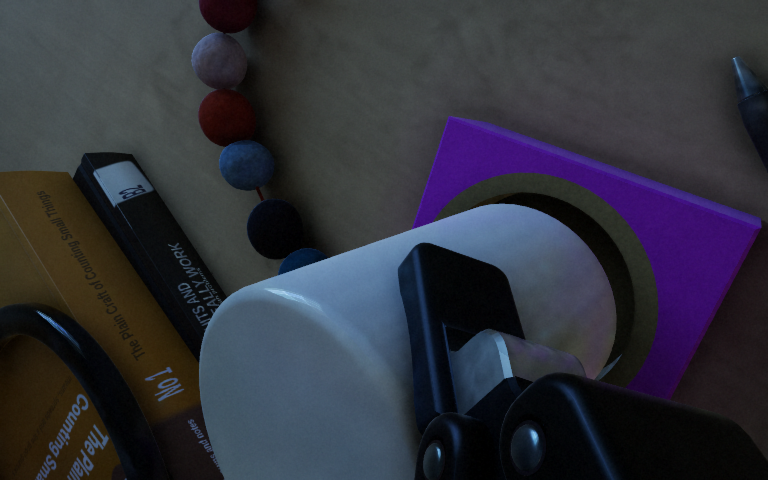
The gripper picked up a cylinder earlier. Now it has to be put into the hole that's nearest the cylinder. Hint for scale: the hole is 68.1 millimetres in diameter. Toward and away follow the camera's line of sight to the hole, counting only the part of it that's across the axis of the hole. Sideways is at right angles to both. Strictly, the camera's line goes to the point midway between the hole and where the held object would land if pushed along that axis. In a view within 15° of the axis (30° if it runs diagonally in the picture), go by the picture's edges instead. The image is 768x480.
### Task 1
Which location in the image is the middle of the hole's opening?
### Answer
(522, 296)

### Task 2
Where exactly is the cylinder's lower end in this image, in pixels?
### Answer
(513, 301)

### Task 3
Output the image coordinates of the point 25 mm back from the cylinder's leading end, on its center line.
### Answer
(474, 329)

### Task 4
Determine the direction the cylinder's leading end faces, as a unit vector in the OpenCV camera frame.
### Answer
[0.62, -0.23, 0.75]

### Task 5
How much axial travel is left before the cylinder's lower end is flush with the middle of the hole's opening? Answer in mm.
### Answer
8.3 mm

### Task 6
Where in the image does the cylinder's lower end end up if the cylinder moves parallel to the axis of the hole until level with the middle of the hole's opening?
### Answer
(522, 296)

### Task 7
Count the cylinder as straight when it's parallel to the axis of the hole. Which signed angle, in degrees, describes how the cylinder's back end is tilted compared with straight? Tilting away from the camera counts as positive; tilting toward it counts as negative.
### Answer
+9°

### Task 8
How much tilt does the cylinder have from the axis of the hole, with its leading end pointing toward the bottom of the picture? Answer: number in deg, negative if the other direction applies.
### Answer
-3
